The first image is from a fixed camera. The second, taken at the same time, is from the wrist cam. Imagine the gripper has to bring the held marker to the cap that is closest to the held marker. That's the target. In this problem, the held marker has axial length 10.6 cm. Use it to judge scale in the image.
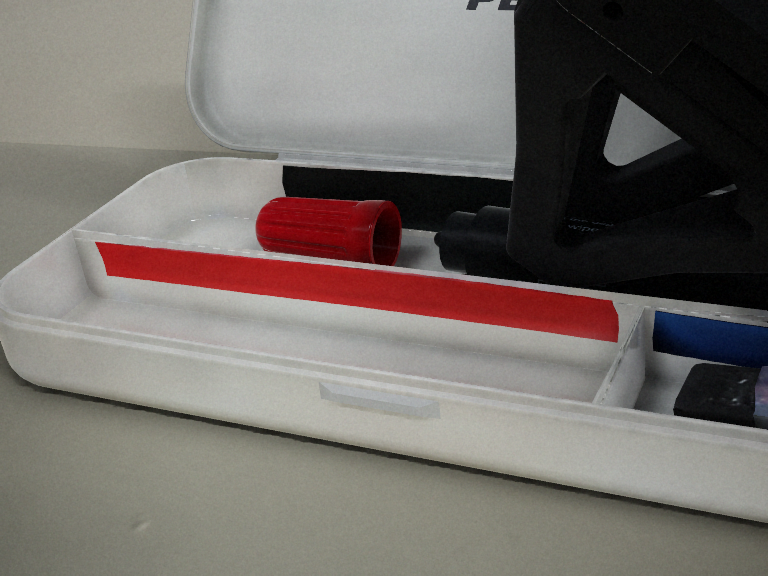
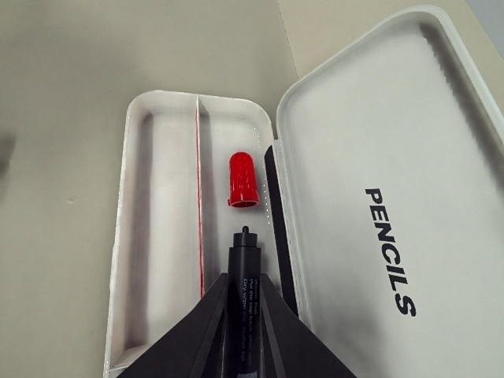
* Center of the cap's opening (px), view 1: (386, 239)
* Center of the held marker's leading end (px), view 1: (434, 238)
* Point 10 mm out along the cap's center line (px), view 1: (425, 243)
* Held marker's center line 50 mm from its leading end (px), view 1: (645, 272)
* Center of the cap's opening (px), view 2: (244, 204)
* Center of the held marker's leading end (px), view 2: (245, 225)
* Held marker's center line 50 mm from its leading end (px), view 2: (242, 326)
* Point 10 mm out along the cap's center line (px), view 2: (246, 220)
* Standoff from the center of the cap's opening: 13 mm
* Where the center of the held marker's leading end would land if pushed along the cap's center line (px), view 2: (243, 203)
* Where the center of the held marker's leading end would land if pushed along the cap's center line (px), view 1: (383, 232)
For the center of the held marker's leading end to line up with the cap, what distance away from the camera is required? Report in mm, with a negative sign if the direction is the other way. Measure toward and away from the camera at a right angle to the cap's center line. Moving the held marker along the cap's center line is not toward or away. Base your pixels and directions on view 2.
2
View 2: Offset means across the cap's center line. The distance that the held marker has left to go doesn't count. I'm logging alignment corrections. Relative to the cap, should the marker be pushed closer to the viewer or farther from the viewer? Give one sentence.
It should be pushed farther from the viewer.
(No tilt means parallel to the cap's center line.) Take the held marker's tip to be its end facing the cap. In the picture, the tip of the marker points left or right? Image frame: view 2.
right
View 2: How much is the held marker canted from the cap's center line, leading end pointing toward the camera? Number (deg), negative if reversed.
-2
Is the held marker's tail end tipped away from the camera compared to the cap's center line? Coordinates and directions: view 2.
No
